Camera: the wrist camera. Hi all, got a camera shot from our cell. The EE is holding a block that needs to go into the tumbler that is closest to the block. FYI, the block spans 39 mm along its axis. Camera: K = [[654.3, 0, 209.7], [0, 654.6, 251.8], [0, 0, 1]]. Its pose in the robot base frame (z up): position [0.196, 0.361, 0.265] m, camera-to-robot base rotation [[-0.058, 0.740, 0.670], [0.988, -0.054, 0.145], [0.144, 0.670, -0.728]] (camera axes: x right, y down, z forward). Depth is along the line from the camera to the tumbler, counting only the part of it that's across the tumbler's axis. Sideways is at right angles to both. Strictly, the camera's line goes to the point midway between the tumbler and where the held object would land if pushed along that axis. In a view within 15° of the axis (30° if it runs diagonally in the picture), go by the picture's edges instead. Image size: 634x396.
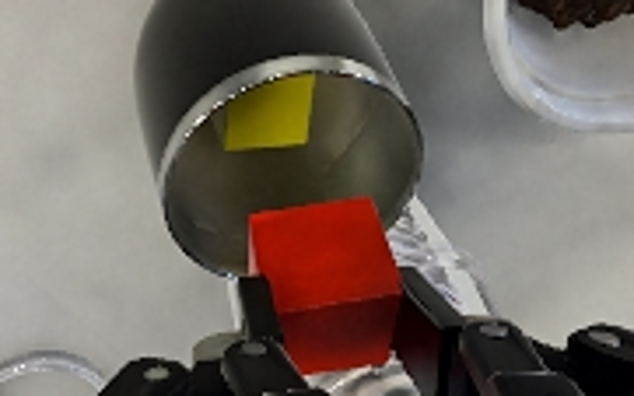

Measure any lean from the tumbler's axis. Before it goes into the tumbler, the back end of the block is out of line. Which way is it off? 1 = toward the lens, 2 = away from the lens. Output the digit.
2
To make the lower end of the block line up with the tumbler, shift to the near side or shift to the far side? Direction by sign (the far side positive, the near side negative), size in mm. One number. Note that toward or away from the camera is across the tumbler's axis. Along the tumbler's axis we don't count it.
-8.8
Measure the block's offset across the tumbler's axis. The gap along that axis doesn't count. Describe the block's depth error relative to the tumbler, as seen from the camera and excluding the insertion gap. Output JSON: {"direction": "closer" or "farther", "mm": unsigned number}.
{"direction": "farther", "mm": 8.8}
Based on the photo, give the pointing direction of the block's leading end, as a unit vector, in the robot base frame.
[-0.13, 0.07, -0.99]
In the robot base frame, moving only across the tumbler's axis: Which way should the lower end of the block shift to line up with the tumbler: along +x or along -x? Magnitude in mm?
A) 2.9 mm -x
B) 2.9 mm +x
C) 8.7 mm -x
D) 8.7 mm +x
C
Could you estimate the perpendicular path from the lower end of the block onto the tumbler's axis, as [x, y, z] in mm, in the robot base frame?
[-8.7, -2.1, 0.0]
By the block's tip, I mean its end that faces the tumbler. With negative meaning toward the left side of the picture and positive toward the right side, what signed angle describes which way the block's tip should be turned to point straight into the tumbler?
-7°
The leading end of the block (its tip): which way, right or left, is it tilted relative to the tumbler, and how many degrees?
Right, 7°
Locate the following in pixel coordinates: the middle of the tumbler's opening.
[294, 190]
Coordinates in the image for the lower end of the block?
[306, 237]
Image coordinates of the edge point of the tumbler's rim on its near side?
[253, 85]
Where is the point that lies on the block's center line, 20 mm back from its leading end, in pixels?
[317, 292]
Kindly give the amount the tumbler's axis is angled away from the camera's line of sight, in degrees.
40
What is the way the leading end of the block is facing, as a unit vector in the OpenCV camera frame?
[-0.07, -0.76, 0.64]
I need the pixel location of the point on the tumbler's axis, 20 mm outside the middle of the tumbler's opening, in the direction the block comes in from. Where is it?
[311, 234]
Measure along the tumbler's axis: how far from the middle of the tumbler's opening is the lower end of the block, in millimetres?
11.6 mm
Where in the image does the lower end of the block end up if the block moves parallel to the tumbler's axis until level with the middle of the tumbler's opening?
[296, 213]
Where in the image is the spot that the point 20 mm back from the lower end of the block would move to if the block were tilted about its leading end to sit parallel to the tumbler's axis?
[324, 285]
